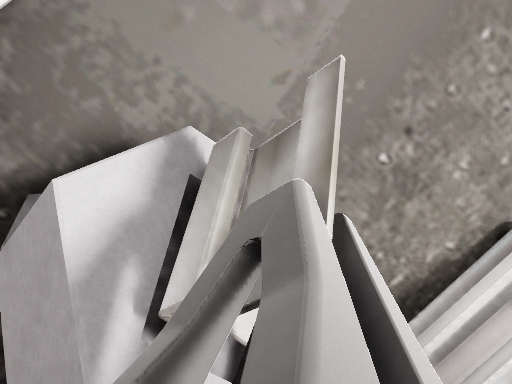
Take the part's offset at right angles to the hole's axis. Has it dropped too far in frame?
No

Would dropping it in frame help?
Yes

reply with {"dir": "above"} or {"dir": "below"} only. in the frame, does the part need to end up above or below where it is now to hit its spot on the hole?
{"dir": "below"}

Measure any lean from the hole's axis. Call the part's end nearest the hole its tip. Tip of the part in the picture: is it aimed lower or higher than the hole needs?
higher
